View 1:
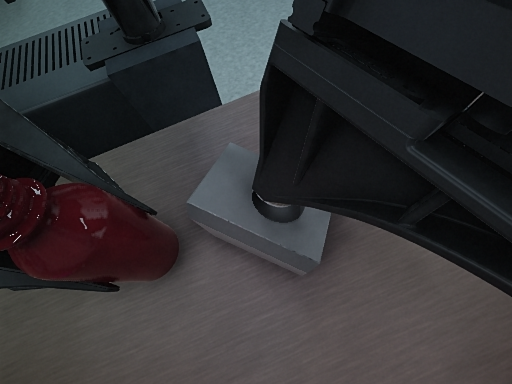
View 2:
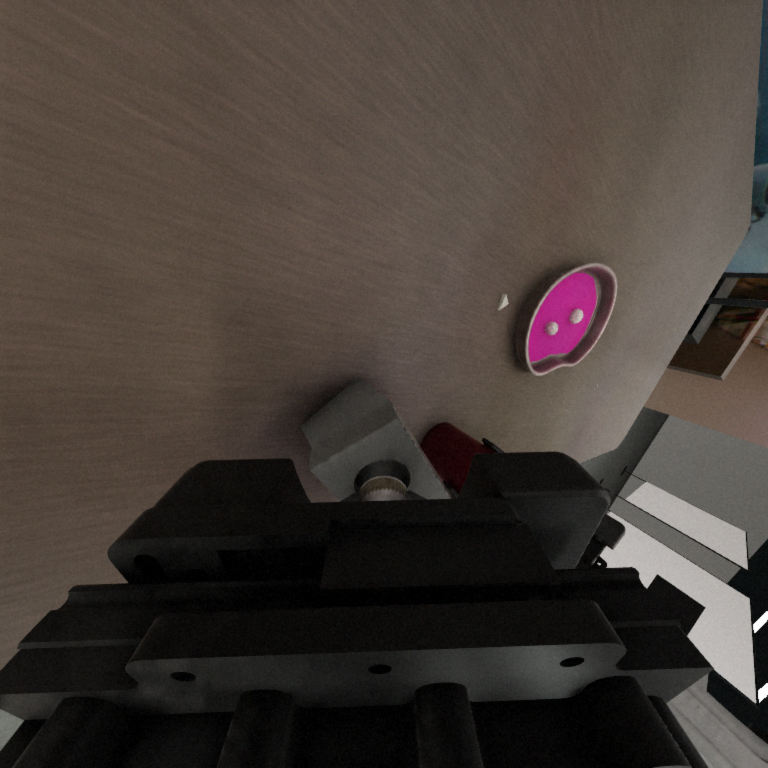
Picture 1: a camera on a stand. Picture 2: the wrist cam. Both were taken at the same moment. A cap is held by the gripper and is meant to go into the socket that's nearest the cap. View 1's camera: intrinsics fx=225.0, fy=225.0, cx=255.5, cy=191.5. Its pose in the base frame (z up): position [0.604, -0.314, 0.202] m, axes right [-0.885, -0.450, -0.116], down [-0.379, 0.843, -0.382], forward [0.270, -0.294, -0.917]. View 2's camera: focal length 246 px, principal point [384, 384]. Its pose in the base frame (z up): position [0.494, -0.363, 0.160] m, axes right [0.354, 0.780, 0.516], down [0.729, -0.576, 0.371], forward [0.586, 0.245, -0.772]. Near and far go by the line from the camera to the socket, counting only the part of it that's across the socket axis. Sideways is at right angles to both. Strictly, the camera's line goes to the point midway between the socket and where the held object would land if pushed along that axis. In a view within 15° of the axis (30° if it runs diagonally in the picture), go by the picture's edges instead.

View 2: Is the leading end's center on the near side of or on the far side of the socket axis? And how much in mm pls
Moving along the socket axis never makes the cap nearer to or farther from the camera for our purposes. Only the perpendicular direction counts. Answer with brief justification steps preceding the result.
View 2: leading end at [383, 494], socket at [382, 482]
View 1: leading end at [275, 188], socket at [278, 197]
Let g be the gap along the axis, d the offset away from view 2's camera, and s the offset to the right in view 2
s ≈ -1.1 mm
In view 2 it looks 6.8 mm out along the axis: 0.72 g + 0.69 d = 6.8
In view 1 it looks -5.0 mm across the axis (right is positive): -0.96 d - 0.29 s = -5.0
Solving: g = 4.1 mm, d = 5.5 mm
Answer: far side, 5.5 mm
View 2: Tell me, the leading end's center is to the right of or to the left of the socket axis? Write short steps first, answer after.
Leading end at [383, 494], socket at [382, 482]
Gap along the axis ≈ 4.0 mm
Pushed straight in, it lands at [382, 489]
Its miss has a component of 1.8 px left
Scale that way ≈ 1.59 px/mm
Offset = 1.8 / 1.59 = 1.1 mm
Answer: left
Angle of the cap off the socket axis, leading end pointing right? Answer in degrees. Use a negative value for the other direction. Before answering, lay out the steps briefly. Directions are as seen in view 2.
Leading end at [383, 494]
10 mm back along its center line: [383, 507]
If it were straight, that would be at [386, 507]
The difference has a component of 2.3 px left
At about 1.72 px/mm, that's 2.3 / 1.72 = 1.3 mm
Its tail end leans asin(1.3 / 10) = 7° that way, so its leading end points right
Answer: +7
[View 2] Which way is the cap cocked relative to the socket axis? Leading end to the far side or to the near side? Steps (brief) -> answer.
If it were straight, the cap would be seen about 49° from end-on
It's seen about 47° from end-on
Its tail end leans 49 - 47 = 2° to the near side, so its leading end points to the far side
Answer: far side
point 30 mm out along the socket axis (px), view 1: [293, 168]
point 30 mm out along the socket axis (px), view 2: [392, 526]
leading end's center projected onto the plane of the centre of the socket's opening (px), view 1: [273, 191]
